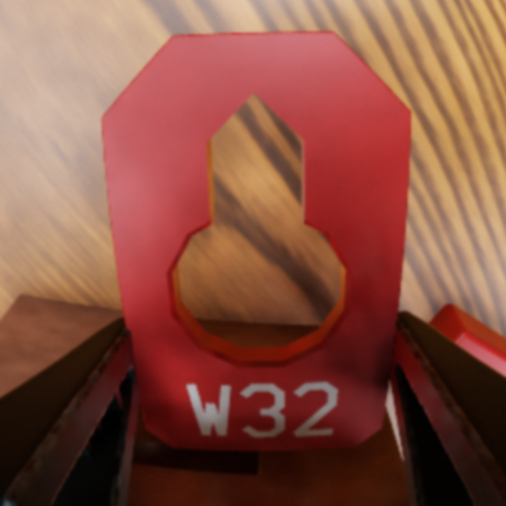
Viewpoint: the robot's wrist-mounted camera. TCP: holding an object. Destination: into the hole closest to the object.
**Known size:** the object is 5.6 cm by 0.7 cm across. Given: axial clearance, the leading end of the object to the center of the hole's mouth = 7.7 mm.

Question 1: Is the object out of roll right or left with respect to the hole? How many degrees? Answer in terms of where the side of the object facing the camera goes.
Left, 1 degree

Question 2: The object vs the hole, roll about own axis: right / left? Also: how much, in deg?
Left, 1 degree

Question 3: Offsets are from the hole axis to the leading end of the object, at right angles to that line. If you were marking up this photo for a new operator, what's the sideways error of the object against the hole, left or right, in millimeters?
Right, 29 mm

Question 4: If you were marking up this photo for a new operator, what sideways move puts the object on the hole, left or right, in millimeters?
Left, 29 mm

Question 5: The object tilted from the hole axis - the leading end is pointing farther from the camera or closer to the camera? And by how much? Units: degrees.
Closer, 5 degrees

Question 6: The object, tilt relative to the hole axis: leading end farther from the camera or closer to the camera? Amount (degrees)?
Closer, 5 degrees

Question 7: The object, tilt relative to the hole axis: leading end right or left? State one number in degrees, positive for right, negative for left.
5

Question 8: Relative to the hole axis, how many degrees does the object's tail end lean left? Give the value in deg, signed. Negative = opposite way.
5
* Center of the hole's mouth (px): [149, 453]
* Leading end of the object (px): [264, 441]
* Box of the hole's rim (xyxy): [41, 424, 261, 475]
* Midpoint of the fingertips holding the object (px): [261, 341]
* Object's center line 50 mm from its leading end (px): [259, 264]
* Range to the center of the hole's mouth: 12.8 cm
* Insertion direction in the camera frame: [-0.08, 0.96, 0.26]
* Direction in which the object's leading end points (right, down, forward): [0.02, 0.98, 0.18]
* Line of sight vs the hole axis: 37 degrees
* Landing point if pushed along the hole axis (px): [262, 459]
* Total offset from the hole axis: 29 mm
